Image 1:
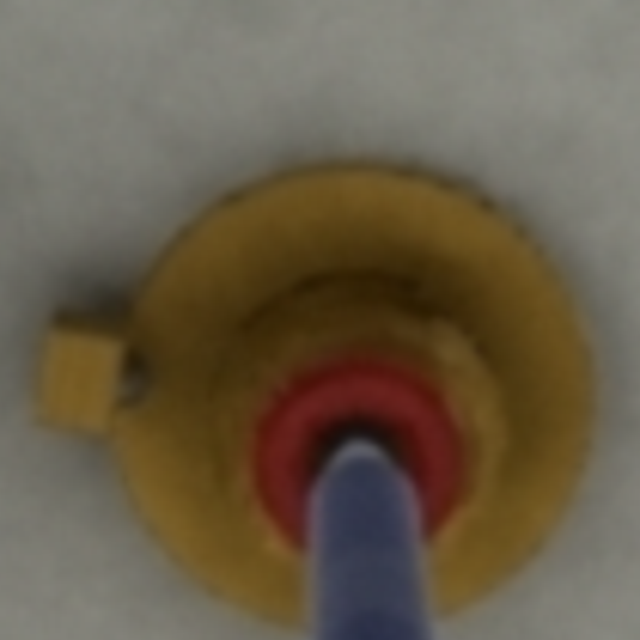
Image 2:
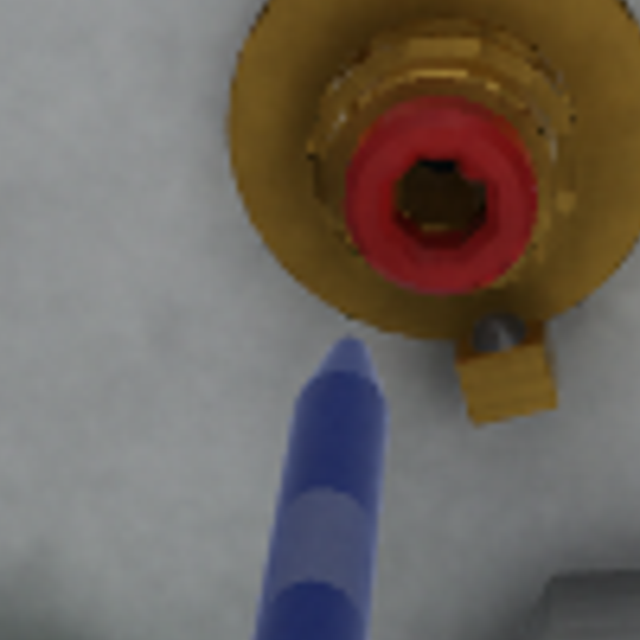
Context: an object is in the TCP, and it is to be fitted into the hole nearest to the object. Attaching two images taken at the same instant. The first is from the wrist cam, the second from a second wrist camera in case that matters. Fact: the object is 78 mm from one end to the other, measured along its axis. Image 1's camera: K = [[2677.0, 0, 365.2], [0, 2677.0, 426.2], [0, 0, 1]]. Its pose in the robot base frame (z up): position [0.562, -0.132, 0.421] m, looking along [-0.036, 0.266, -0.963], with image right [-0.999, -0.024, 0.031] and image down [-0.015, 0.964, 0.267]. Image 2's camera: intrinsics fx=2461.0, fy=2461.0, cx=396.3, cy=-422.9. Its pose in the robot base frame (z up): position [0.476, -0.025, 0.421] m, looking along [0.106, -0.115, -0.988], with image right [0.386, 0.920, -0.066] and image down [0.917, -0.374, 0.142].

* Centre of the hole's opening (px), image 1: (359,468)
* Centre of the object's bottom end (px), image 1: (359,462)
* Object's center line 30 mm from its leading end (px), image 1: (369,603)
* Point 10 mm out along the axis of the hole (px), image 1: (363,504)
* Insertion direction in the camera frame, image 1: [-0.03, -0.27, 0.96]
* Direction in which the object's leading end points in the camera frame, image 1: [-0.02, -0.29, 0.96]
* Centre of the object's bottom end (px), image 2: (349,355)
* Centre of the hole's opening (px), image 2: (439,207)
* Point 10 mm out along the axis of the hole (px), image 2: (433,252)
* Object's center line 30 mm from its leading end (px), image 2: (323,546)
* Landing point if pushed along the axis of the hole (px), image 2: (370,242)
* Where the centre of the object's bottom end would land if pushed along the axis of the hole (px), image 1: (351,385)
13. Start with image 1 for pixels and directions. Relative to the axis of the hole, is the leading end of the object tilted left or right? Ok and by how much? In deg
Right, 1°
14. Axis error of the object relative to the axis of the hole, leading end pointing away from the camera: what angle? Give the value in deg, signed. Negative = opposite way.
-1
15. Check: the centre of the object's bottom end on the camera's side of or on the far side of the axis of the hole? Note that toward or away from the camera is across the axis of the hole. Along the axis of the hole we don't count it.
Camera's side
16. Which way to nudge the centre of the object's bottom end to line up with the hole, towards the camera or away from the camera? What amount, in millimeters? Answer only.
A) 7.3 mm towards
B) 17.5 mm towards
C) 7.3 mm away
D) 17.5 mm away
C
